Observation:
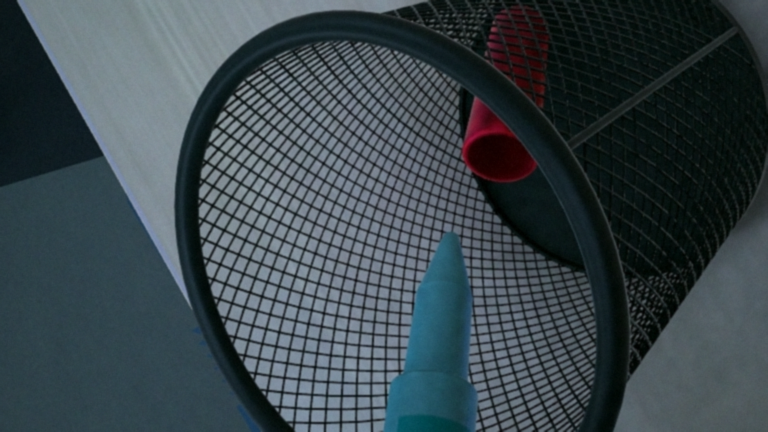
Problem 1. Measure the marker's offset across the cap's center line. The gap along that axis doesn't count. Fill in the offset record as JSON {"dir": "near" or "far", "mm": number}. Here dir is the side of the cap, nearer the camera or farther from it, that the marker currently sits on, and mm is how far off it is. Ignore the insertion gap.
{"dir": "far", "mm": 3.1}
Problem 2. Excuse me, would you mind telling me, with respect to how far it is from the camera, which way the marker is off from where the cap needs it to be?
Too far from the camera
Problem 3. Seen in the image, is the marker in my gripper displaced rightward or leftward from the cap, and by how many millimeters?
Leftward, 7.1 mm
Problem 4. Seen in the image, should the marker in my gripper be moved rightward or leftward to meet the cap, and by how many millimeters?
Rightward, 7.1 mm
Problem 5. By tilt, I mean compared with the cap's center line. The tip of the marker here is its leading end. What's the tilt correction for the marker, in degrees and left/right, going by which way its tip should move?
4° right
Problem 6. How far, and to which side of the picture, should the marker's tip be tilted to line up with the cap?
4° to the right
